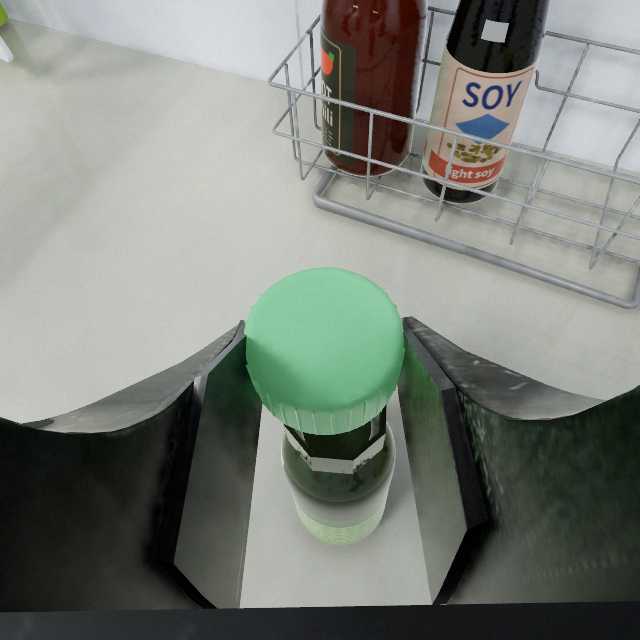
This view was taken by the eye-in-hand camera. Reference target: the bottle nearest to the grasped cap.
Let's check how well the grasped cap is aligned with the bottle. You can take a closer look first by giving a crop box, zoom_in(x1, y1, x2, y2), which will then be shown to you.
zoom_in(180, 230, 480, 530)
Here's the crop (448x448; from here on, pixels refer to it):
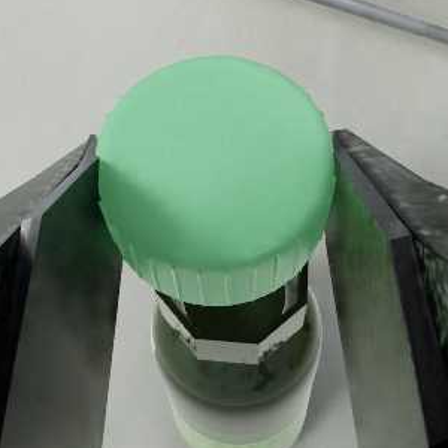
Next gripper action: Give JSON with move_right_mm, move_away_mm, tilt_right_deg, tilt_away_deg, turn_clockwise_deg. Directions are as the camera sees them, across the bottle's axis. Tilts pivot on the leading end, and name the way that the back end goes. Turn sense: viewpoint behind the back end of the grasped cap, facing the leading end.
{"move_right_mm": 2.1, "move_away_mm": -2.1, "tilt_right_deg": 0, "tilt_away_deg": 2, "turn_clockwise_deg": 0}
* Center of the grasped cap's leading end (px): (216, 200)
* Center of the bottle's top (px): (233, 267)
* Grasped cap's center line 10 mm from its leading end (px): (215, 174)
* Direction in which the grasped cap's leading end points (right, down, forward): [0.04, 0.48, 0.87]
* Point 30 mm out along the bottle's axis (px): (229, 199)
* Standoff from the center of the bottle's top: 25.5 mm
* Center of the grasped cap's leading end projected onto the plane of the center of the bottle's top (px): (221, 257)
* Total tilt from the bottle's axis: 2 degrees
